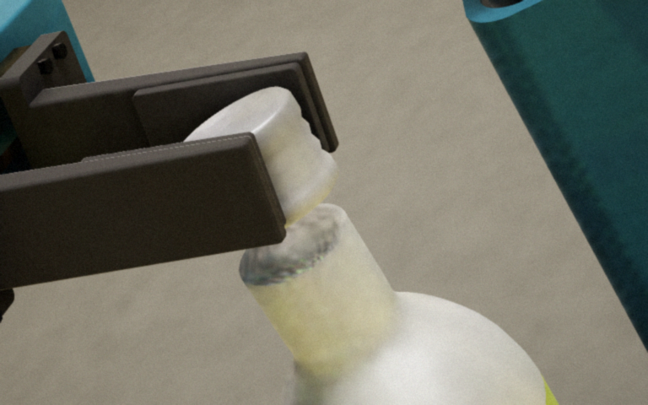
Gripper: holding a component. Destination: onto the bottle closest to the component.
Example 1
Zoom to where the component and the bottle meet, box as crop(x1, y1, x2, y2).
crop(140, 130, 400, 390)
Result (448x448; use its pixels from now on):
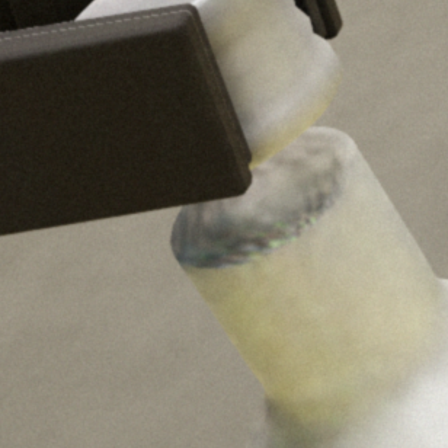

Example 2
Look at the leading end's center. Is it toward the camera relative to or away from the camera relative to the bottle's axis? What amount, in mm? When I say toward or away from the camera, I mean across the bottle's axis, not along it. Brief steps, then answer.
Leading end at (248, 133), bottle at (263, 198)
Gap along the axis ≈ 9.8 mm
Pushed straight on, it lands at (285, 190)
Its miss has a component of 5.3 px toward the camera
Scale that way ≈ 3.89 px/mm
Offset = 5.3 / 3.89 = 1.4 mm
So: Toward, 1.4 mm

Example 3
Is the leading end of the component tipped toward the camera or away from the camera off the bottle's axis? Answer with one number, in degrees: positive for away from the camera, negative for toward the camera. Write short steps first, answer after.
If it were straight, the component would be seen about 62° from end-on
It's seen about 72° from end-on
Its upper end leans 72 - 62 = 10° away from the camera, so its leading end points toward the camera
So: -10
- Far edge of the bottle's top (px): (236, 154)
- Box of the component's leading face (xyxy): [151, 64, 347, 203]
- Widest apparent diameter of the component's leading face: 229 px
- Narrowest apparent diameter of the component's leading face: 70 px
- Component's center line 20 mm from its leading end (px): (164, 3)
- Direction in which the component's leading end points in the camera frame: [0.51, 0.80, 0.31]
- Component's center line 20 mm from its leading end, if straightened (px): (171, 12)
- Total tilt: 11 degrees
